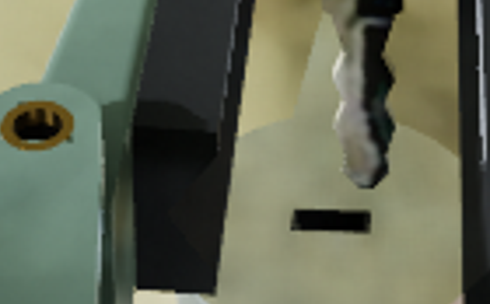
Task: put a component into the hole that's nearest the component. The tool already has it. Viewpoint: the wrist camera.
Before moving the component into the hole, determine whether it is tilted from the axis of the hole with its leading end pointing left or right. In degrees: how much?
0°
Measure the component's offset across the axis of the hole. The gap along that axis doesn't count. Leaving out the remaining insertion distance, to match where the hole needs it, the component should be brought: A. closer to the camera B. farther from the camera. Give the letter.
B
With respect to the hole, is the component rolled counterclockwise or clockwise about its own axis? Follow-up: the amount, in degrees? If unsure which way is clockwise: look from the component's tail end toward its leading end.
1° counterclockwise
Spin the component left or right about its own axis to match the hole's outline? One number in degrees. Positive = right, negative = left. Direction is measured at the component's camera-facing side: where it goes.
-1
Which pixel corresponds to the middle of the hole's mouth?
(331, 220)
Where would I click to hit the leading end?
(366, 183)
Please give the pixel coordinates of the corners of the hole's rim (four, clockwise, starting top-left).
(298, 210), (365, 212), (364, 231), (296, 229)
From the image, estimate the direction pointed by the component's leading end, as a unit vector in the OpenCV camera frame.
[0.03, 0.78, 0.62]
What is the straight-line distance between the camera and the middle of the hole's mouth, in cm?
22.4 cm
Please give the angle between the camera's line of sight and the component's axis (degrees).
43
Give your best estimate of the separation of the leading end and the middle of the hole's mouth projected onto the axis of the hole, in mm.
9.3
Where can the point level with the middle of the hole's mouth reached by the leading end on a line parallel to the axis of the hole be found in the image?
(366, 234)
